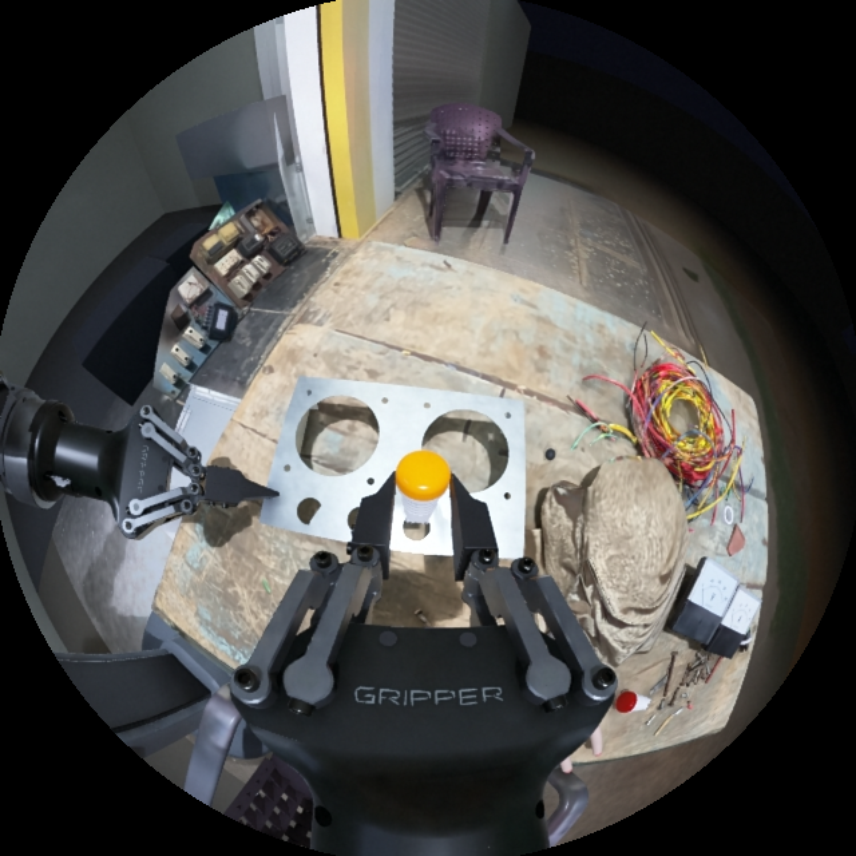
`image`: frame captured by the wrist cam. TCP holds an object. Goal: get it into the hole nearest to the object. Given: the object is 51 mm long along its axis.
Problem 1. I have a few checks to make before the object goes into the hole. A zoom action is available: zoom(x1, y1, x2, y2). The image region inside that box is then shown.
zoom(330, 440, 470, 580)
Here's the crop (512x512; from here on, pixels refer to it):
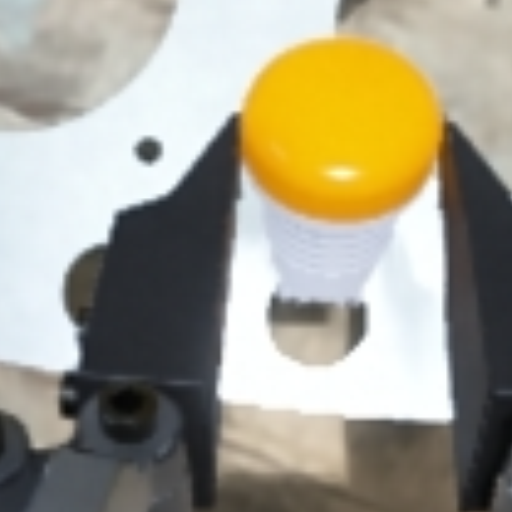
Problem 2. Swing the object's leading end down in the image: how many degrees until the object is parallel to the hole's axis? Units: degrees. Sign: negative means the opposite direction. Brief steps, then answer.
Leading end at [321, 278]
50 mm back along its center line: [344, 99]
If it were straight, that would be at [330, 229]
The difference has a component of 136.1 px up in the image
At about 7.52 px/mm, that's 136.1 / 7.52 = 18.1 mm
Its top leans asin(18.1 / 50) = 21° that way, so its leading end points down in the image
Final answer: -21
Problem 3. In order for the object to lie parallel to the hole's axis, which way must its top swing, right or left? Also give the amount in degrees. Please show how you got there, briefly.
Leading end at [321, 278]
50 mm back along its center line: [344, 99]
If it were straight, that would be at [330, 229]
The difference has a component of 13.7 px right
At about 7.83 px/mm, that's 13.7 / 7.83 = 1.7 mm
Its top leans asin(1.7 / 50) = 2° that way, so its leading end points left
Final answer: Left, 2 degrees
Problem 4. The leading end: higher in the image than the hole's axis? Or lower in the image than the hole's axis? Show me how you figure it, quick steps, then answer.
Leading end at [321, 278], hole at [316, 319]
Gap along the axis ≈ 35.1 mm
Pushed straight in, it lands at [317, 299]
Its miss has a component of 19.7 px up in the image
Scale that way ≈ 4.91 px/mm
Offset = 19.7 / 4.91 = 4.0 mm
Final answer: Higher
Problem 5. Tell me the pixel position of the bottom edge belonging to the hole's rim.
[316, 372]
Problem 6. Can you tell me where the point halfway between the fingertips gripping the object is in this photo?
[339, 121]
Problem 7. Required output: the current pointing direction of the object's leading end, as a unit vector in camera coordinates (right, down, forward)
[-0.09, 0.71, 0.70]
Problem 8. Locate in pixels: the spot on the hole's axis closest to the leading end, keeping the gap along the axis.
[320, 301]
